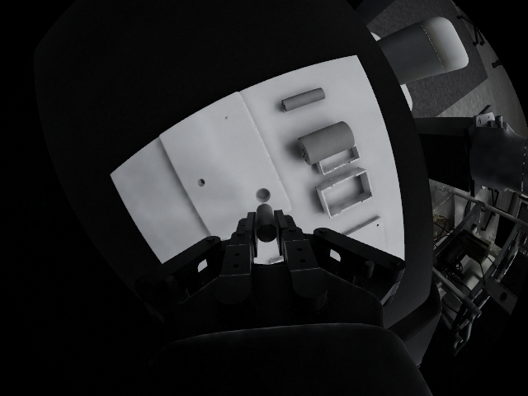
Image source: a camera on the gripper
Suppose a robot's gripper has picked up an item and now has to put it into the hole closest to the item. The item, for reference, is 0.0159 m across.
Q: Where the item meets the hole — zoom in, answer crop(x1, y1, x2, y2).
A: crop(210, 170, 310, 270)
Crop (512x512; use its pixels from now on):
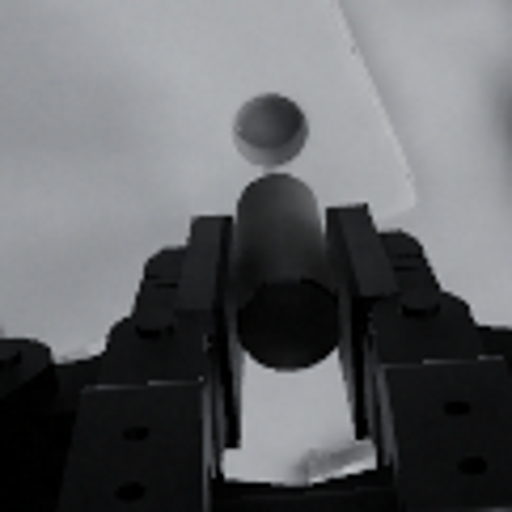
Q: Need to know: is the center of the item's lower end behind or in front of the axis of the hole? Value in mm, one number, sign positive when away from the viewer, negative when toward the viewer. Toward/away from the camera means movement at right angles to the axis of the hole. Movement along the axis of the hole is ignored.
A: 7
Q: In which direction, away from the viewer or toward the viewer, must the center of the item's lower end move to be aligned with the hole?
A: Toward
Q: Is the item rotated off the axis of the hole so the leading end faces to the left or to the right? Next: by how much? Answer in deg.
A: 0 degrees
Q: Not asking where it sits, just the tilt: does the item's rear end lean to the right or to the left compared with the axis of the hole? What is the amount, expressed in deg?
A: 0 degrees
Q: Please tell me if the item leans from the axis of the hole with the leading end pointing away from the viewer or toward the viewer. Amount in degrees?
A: 1 degree away
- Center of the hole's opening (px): (269, 131)
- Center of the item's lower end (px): (277, 211)
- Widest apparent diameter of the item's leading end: 82 px
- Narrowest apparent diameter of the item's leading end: 76 px
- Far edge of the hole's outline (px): (273, 167)
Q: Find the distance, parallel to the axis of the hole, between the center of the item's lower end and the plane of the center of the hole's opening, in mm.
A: Hard to tell at this size: roughly 27 to 50 mm. A closer look would help.
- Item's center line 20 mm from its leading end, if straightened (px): (281, 251)
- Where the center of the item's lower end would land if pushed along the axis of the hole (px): (272, 162)
